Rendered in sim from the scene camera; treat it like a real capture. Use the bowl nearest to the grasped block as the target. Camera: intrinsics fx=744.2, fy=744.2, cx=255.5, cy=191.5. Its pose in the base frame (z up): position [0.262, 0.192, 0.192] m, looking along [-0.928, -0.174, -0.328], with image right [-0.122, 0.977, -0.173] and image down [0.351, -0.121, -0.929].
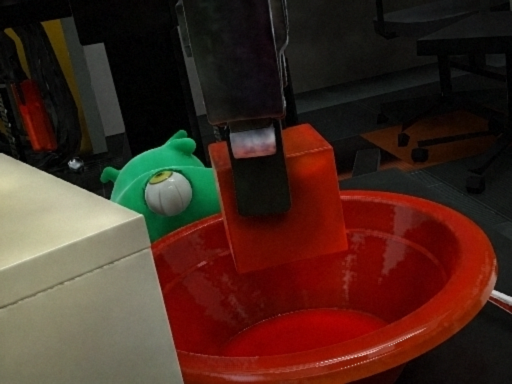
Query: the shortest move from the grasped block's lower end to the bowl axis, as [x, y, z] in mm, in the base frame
[2.1, 0.2, 0.0]

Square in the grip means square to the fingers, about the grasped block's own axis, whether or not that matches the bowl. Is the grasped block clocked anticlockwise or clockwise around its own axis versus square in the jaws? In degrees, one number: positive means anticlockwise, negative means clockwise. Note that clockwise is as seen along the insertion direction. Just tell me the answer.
+11

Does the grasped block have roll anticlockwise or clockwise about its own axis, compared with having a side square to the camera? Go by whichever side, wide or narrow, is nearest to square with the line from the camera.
Anticlockwise

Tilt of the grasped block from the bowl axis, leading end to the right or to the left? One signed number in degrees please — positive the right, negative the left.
0

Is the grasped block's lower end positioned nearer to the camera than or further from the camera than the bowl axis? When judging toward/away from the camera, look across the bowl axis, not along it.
Further

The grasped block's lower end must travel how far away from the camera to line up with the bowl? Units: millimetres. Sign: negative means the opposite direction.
-2.1

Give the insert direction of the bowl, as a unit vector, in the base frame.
[0.00, 0.00, -1.00]

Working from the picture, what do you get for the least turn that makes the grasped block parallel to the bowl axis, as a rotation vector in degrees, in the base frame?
[0, 1, 0]

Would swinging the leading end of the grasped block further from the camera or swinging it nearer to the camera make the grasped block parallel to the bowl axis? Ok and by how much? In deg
Further, 1 degree
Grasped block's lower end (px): (284, 243)
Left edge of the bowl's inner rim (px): (124, 291)
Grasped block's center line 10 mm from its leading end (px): (280, 223)
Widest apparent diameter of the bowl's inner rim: 336 px
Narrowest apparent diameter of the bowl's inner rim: 146 px
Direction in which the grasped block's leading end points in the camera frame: [0.18, 0.93, 0.31]
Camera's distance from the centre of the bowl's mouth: 33.3 cm
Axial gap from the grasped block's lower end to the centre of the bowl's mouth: 8.4 mm
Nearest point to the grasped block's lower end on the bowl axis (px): (284, 245)
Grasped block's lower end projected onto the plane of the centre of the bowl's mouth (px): (287, 260)
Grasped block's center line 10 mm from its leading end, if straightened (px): (280, 223)
